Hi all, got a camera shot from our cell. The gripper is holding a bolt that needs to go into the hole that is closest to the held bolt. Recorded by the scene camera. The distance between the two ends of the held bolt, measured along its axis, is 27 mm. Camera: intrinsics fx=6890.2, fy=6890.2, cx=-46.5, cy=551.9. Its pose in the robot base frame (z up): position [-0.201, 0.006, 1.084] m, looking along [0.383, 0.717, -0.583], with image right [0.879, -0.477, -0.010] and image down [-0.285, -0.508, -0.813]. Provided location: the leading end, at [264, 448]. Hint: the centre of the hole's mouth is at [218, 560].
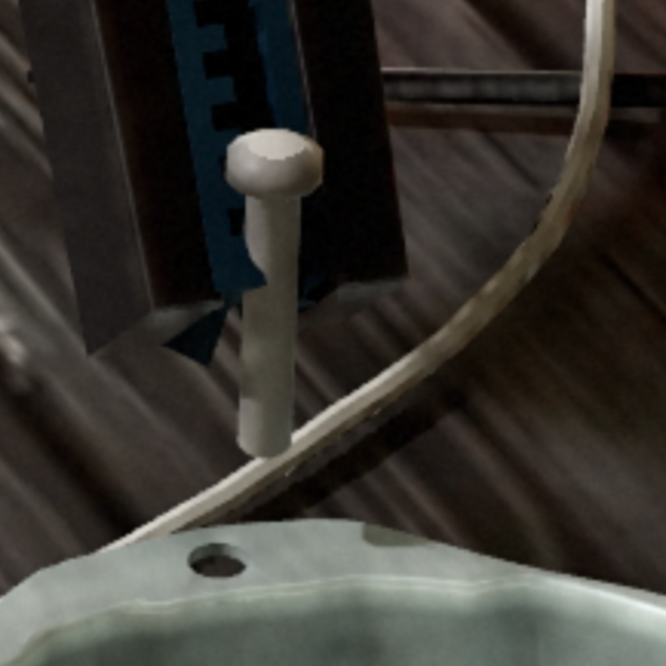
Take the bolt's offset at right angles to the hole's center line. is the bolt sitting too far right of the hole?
yes
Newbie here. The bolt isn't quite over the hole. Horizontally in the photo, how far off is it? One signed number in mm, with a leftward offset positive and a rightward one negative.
-3.4 mm
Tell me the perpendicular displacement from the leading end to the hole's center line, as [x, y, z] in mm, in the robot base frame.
[-4.7, -1.2, 0.0]
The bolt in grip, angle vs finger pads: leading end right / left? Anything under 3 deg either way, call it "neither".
neither
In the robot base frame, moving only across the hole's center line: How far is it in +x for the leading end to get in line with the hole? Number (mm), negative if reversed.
-4.7
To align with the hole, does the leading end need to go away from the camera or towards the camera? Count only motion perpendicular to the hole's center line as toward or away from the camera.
Towards
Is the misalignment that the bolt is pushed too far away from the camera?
Yes
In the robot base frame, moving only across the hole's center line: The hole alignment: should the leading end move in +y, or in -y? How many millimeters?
1.2 mm -y
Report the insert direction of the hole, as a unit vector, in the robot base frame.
[0.00, 0.00, -1.00]
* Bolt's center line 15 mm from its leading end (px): [270, 284]
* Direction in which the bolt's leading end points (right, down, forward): [0.00, 0.81, 0.58]
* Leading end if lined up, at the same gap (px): [220, 473]
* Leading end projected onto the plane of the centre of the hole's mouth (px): [262, 535]
